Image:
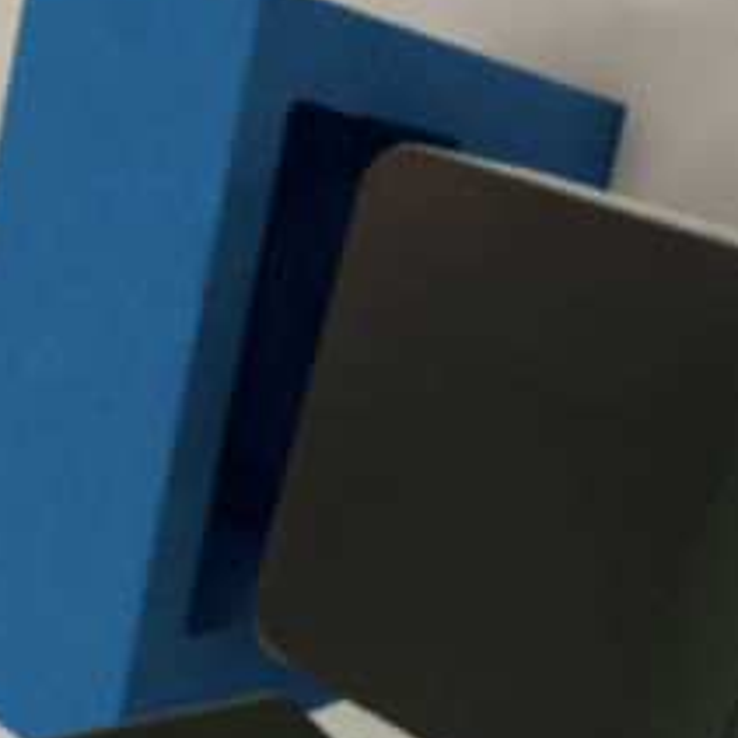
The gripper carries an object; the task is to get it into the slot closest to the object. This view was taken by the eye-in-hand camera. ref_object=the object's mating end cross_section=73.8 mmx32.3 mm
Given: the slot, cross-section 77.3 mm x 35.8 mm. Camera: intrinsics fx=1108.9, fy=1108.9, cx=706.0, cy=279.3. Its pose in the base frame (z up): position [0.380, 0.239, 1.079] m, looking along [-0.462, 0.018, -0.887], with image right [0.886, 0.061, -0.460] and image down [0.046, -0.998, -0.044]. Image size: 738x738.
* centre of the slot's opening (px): (334, 370)
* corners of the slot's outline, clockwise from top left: (291, 97), (464, 138), (369, 589), (181, 641)
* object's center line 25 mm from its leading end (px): (515, 441)
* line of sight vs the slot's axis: 46.6°
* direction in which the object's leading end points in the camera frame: [-0.89, -0.29, 0.34]
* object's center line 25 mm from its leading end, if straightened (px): (505, 433)
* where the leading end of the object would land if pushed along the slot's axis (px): (333, 369)
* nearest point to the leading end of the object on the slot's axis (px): (375, 385)
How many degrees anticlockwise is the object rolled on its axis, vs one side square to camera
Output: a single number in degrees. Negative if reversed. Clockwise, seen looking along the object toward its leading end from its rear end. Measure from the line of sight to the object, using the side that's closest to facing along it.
17.6
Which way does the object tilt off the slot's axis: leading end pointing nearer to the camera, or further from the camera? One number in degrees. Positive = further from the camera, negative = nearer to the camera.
-7.7
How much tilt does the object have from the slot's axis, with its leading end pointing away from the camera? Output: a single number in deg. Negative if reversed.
-7.7
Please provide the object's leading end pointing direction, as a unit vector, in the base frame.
[-0.96, 0.24, 0.12]
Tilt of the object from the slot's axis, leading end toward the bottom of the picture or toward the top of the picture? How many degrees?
1.4° up
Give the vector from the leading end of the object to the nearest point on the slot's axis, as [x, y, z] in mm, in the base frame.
[0.0, -0.1, -0.2]
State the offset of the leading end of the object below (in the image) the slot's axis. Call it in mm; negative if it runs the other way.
-0.1
